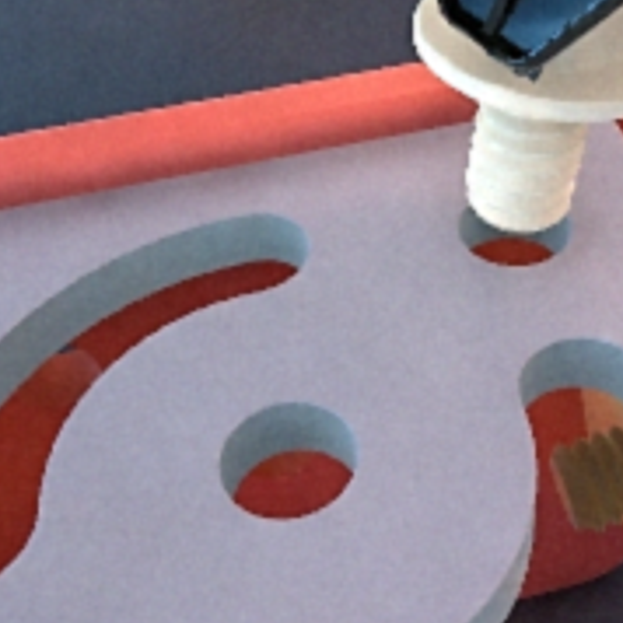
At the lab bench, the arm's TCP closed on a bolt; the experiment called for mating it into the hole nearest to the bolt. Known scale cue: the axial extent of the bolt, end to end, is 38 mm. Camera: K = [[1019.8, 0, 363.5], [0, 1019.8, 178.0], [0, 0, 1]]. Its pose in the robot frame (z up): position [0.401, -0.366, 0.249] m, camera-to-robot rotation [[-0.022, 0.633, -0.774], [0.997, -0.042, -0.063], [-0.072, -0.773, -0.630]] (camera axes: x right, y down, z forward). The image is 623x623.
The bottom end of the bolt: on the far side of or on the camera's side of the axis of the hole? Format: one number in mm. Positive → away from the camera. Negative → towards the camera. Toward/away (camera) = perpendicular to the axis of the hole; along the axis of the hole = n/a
-1

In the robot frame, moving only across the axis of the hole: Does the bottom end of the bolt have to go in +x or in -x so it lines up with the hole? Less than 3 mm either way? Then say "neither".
neither

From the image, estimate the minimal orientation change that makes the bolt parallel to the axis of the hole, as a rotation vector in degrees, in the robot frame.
[8, 2, 0]

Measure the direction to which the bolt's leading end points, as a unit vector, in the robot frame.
[0.04, -0.14, -0.99]

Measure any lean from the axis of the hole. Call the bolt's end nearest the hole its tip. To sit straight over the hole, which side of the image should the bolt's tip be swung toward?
Right
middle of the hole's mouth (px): [513, 226]
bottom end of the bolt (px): [514, 208]
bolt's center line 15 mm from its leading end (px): [533, 116]
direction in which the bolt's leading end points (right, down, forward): [-0.07, 0.79, 0.60]
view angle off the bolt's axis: 52.4°
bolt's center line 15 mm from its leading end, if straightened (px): [516, 118]
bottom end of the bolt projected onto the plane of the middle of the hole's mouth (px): [513, 230]
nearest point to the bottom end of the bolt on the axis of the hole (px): [514, 204]
